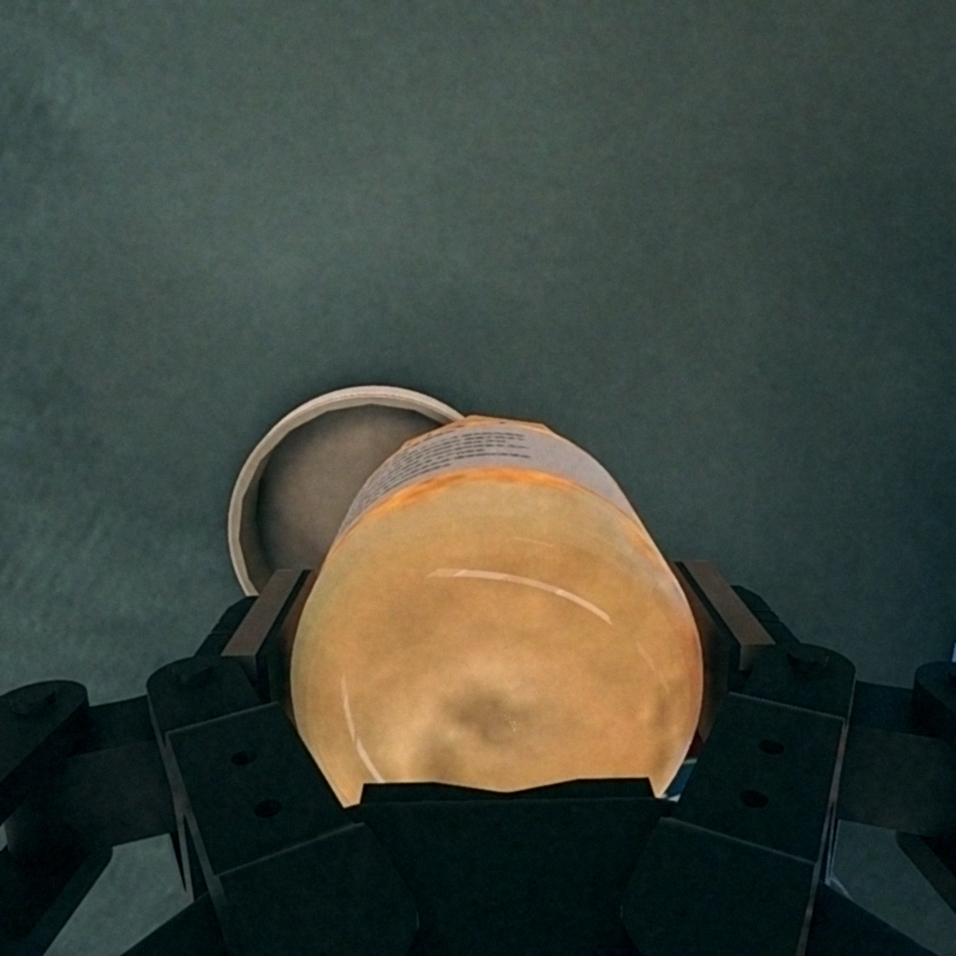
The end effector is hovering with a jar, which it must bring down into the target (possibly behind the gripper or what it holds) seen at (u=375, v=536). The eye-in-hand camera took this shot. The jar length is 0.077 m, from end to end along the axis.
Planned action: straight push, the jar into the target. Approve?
No. Swing the jar's rear end 3.9° right, pivoting on its leading end. Shift the jar 27.1 mm left and 2.2 mm towards the camera. Then guide it straight in.

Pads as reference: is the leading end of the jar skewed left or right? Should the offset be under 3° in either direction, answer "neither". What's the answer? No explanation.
neither
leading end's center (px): [488, 544]
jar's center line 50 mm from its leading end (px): [494, 642]
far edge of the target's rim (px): [384, 658]
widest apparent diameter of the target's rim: 268 px
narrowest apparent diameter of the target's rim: 251 px
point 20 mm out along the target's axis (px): [370, 566]
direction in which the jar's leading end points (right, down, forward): [-0.01, -0.27, 0.96]
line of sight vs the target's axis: 19.0°
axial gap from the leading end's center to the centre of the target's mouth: 4.1 mm
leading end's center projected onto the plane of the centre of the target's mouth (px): [487, 538]
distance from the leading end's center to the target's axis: 27.2 mm
